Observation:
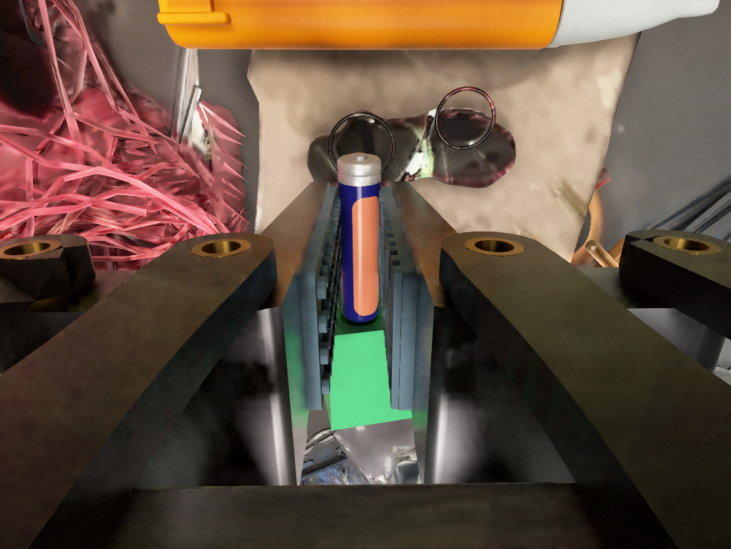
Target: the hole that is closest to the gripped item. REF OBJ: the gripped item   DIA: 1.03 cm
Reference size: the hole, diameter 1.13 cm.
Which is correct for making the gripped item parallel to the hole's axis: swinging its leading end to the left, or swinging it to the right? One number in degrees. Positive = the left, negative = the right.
0
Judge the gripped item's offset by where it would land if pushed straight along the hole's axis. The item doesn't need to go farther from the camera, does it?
Yes, it does.
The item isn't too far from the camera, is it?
No, it isn't.
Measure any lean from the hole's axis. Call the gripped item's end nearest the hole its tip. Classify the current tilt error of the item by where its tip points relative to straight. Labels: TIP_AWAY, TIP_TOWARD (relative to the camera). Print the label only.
TIP_AWAY
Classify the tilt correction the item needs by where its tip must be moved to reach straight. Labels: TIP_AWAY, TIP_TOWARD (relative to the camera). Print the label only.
TIP_TOWARD
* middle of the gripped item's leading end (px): (360, 312)
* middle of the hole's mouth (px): (359, 316)
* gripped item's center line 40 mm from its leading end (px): (359, 173)
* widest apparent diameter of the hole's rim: 39 px
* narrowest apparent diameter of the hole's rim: 18 px
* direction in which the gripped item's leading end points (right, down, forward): [0.00, 0.87, 0.50]
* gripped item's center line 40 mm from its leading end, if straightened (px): (359, 168)
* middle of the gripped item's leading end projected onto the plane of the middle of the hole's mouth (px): (360, 320)
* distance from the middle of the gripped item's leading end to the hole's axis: 2 mm
